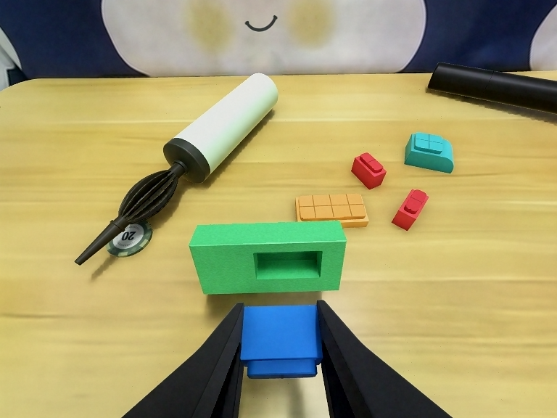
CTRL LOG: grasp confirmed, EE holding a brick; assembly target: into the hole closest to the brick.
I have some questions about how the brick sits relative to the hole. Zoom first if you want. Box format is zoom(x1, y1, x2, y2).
zoom(180, 190, 390, 400)
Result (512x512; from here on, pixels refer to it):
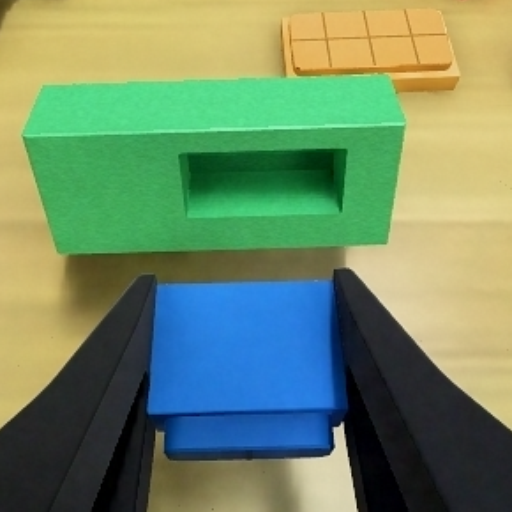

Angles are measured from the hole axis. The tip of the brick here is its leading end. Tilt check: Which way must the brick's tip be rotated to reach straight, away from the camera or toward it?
The tip must be rotated 16° away from the camera.

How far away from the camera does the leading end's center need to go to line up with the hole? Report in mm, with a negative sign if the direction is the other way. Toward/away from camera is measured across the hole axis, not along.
1.8

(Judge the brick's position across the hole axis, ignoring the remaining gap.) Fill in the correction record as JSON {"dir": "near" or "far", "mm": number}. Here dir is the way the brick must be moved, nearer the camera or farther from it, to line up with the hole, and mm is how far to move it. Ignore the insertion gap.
{"dir": "far", "mm": 1.8}

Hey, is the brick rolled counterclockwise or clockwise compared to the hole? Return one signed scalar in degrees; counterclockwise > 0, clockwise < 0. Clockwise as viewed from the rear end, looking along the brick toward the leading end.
-1

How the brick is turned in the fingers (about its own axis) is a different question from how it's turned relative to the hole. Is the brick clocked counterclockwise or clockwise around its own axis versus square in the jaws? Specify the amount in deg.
Clockwise, 1°

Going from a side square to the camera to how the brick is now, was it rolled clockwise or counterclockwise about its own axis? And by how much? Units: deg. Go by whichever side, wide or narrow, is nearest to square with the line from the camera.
0°

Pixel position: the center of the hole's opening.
[263, 184]

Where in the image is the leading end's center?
[245, 297]

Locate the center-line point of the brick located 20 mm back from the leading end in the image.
[248, 426]

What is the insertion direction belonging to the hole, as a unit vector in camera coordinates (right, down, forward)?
[-0.01, -0.55, 0.84]

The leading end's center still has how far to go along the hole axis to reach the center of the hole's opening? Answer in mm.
29.2 mm

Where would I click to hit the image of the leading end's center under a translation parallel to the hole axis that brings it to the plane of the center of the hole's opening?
[242, 179]

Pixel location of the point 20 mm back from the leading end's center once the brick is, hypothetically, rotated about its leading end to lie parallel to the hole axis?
[247, 414]

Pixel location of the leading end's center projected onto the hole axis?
[270, 302]

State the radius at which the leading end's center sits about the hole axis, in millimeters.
4.8 mm
